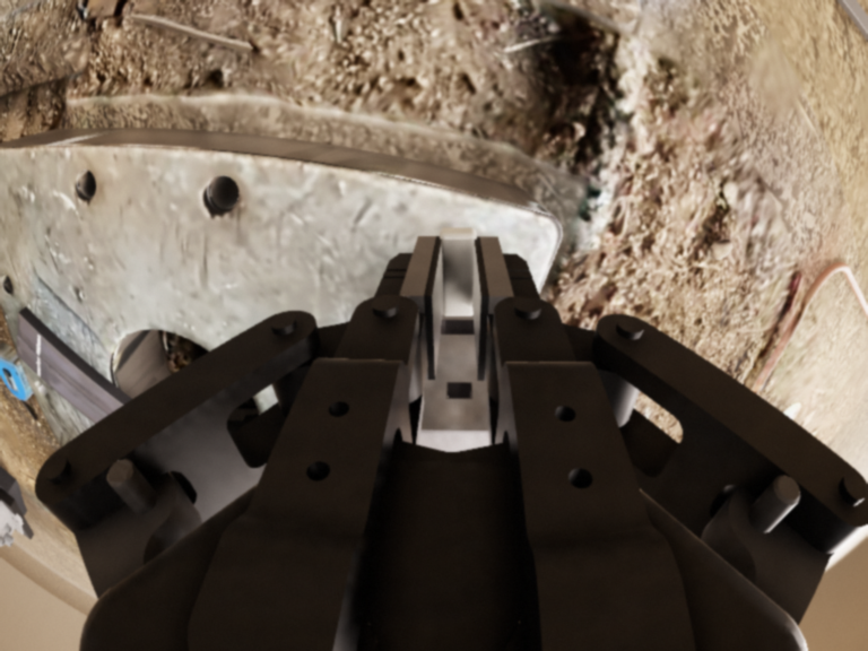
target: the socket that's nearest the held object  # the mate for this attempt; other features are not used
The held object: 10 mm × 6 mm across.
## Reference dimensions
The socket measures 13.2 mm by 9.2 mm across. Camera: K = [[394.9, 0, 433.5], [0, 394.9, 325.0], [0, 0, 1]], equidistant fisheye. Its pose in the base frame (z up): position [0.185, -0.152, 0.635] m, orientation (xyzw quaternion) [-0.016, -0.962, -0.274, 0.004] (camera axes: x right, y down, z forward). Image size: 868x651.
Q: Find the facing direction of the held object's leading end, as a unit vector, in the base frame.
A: [-0.01, 0.99, -0.14]

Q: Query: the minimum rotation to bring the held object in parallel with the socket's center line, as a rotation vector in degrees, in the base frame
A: [8, 0, -1]

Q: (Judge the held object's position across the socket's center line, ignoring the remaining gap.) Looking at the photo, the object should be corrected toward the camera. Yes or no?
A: No

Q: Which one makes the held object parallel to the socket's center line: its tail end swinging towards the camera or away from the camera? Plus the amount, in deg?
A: away, 8°

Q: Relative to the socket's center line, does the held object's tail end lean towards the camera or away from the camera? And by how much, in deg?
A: towards, 8°

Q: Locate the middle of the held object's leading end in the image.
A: (458,312)

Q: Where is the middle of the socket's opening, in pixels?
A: (459,326)

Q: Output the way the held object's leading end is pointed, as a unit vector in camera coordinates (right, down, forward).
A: [0.04, 0.77, 0.64]

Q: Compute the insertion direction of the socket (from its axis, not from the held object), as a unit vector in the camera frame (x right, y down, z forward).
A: [0.03, 0.85, 0.53]

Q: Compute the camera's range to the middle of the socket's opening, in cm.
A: 13.6 cm

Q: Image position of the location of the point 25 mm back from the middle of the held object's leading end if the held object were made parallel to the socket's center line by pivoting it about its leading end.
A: (458,235)

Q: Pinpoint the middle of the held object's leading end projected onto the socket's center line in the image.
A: (459,298)

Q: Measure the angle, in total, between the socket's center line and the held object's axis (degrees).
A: 8°
